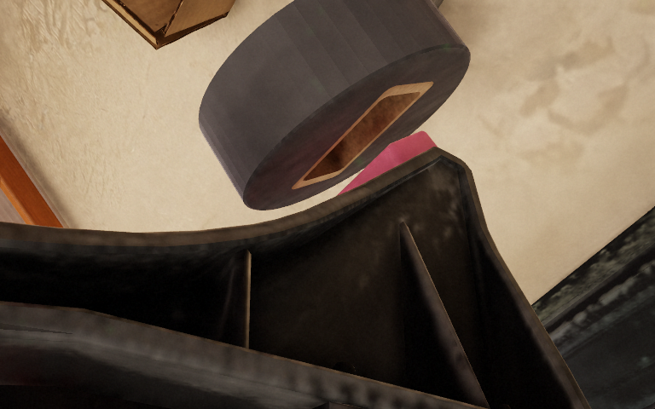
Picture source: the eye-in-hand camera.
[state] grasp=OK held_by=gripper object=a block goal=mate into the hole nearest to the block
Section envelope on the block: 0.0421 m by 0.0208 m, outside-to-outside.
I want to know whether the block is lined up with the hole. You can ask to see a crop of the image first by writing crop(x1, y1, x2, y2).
crop(210, 10, 480, 280)
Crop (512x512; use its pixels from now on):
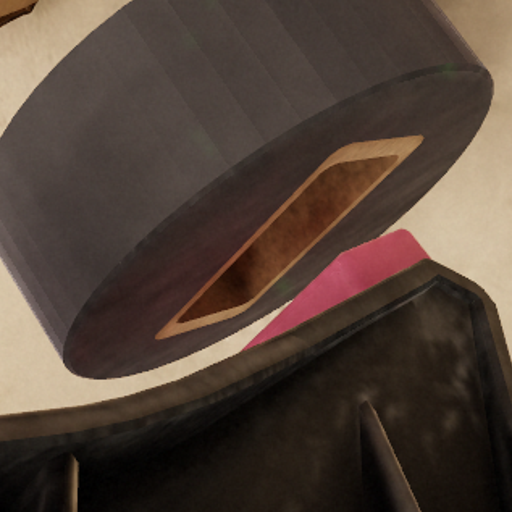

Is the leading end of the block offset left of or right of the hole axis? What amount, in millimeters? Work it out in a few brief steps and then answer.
Leading end at (295, 312), hole at (283, 243)
Gap along the axis ≈ 10.9 mm
Pushed straight in, it lands at (259, 258)
Its miss has a component of 28.2 px left
Scale that way ≈ 6.1 px/mm
Offset = 28.2 / 6.1 = 4.6 mm
Answer: Left, 4.6 mm

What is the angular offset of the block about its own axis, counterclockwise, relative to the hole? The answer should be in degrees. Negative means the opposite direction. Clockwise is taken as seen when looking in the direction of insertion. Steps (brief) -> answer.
Across its leading end, its midline runs from (228, 375) to (376, 235)
Matched to the hole, that would run from (224, 378) to (380, 234)
So it's rolled about 3° counterclockwise
Answer: +3

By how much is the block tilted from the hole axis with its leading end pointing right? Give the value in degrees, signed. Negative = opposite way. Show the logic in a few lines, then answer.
Leading end at (295, 312)
10 mm back along its center line: (331, 361)
If it were straight, that would be at (329, 362)
The difference has a component of 2.7 px right
At about 6.25 px/mm, that's 2.7 / 6.25 = 0.4 mm
Its tail end leans asin(0.4 / 10) = 2° that way, so its leading end points left
Answer: -2

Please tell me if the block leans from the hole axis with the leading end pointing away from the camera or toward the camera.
Toward

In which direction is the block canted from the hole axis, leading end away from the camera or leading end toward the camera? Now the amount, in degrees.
Toward, 3°

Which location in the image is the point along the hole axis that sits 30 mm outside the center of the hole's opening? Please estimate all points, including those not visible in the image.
(385, 394)

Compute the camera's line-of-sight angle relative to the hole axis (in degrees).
75°
